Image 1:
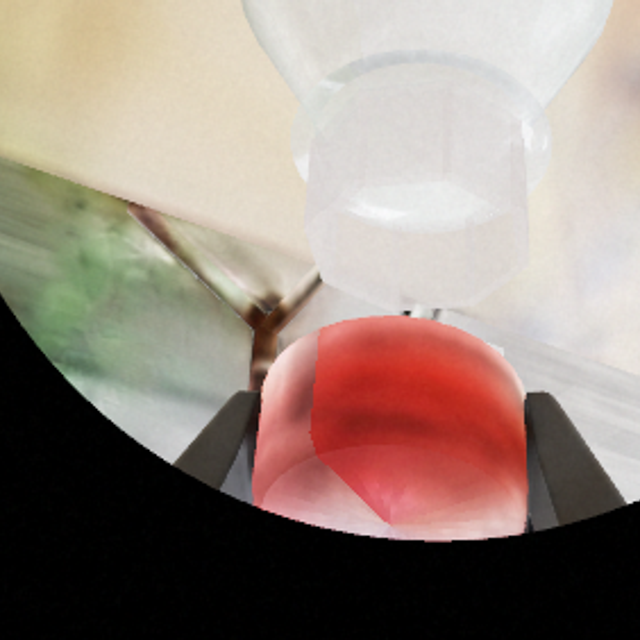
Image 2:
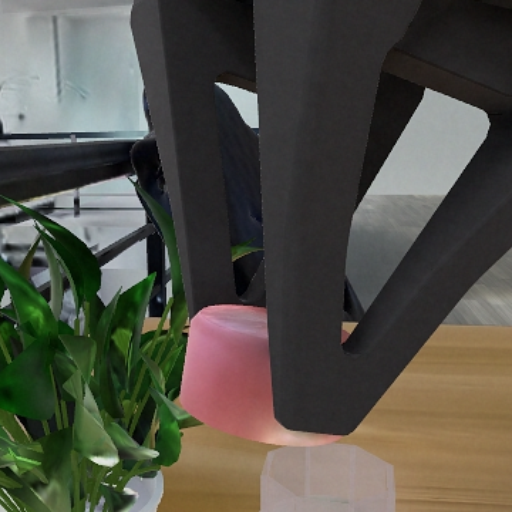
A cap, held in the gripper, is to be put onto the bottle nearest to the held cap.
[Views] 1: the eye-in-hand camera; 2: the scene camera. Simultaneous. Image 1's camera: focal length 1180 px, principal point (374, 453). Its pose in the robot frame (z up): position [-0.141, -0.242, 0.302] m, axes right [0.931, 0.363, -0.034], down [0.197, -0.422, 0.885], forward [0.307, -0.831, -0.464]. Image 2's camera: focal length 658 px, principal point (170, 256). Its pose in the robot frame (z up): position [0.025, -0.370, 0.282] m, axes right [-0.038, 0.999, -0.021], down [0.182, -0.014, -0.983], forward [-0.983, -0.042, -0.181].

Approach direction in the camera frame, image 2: [0.02, 0.98, 0.18]
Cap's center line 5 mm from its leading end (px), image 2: (266, 385)
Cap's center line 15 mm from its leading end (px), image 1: (391, 510)

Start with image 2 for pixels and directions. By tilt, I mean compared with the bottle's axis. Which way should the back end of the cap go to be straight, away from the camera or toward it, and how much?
Toward the camera, 5 degrees.

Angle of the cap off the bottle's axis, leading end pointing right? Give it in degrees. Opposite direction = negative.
-9
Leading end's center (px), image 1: (393, 409)
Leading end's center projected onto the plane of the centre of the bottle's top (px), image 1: (396, 312)
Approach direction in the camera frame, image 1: [0.03, -0.88, 0.46]
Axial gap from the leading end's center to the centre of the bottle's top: 14 mm
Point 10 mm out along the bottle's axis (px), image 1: (415, 318)

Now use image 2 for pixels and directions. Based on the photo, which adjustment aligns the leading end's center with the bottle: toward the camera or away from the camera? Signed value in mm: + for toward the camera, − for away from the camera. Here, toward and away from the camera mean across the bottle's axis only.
-5
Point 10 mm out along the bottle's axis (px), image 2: (328, 423)

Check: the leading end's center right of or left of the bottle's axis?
Left

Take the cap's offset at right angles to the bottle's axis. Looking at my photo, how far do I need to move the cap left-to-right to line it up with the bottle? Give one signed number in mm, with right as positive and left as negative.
+13 mm
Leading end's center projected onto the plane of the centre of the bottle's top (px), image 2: (261, 477)
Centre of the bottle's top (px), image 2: (327, 470)
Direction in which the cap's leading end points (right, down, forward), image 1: [0.03, -0.79, 0.61]
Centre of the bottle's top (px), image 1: (417, 247)
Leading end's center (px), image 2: (261, 409)

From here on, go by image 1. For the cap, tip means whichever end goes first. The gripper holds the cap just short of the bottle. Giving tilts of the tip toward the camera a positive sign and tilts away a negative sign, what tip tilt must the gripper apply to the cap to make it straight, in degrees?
+10°

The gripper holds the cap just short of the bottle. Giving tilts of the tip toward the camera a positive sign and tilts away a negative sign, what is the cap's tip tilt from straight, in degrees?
-10°

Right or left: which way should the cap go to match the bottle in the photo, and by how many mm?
Right, 2 mm

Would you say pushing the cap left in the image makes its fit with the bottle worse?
Yes
